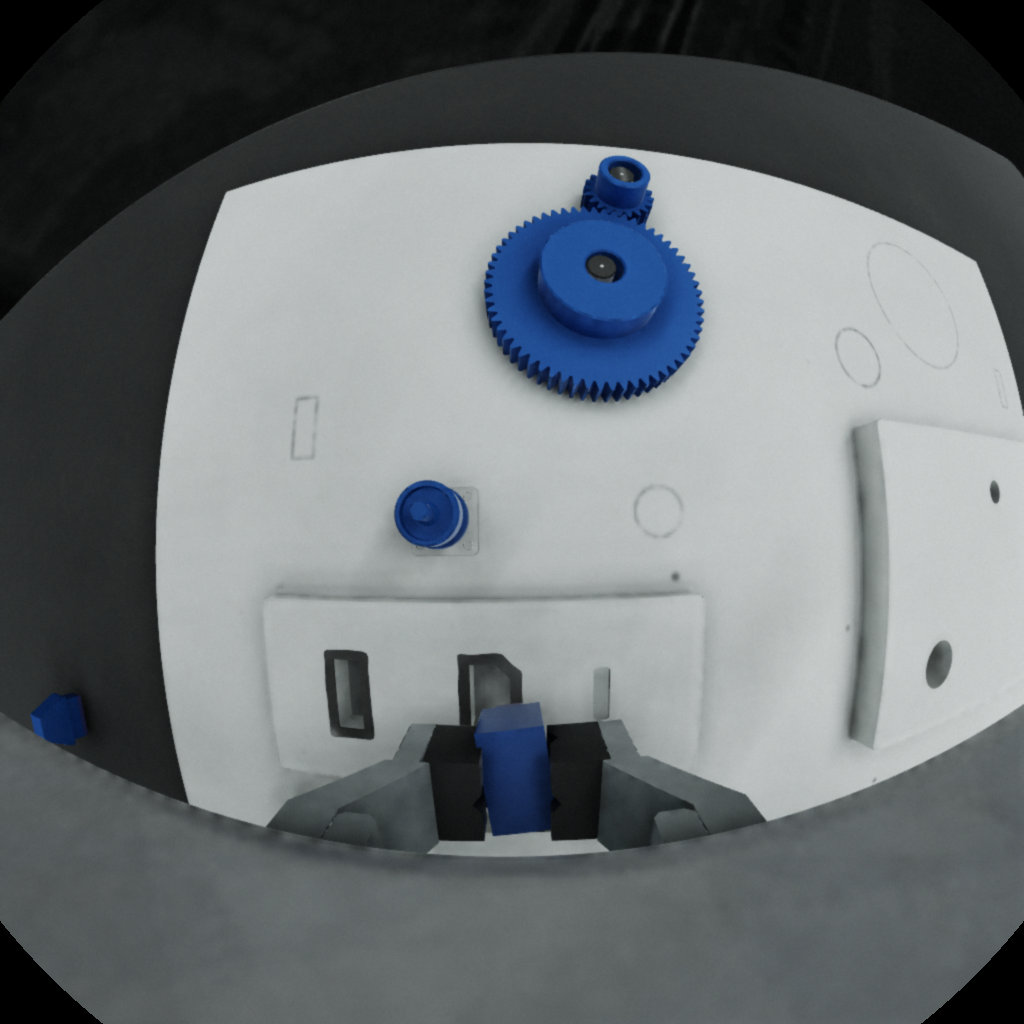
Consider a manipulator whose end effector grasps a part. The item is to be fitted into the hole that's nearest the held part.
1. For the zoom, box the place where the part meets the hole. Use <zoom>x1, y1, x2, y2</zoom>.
<zoom>390, 640, 610, 860</zoom>
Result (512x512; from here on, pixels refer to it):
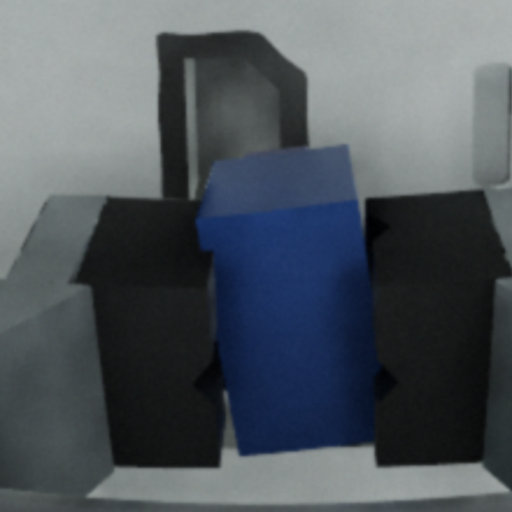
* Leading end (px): (297, 226)
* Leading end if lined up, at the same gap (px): (228, 169)
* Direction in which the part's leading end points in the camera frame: [0.02, 0.17, 0.99]

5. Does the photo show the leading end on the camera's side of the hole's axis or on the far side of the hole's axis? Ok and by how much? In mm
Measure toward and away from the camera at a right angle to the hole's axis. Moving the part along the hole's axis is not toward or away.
Far side, 6 mm
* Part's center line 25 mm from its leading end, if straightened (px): (298, 349)
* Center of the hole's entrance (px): (233, 140)

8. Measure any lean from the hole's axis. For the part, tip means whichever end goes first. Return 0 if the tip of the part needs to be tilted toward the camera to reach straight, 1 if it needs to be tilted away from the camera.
0
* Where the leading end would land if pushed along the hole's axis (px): (297, 194)
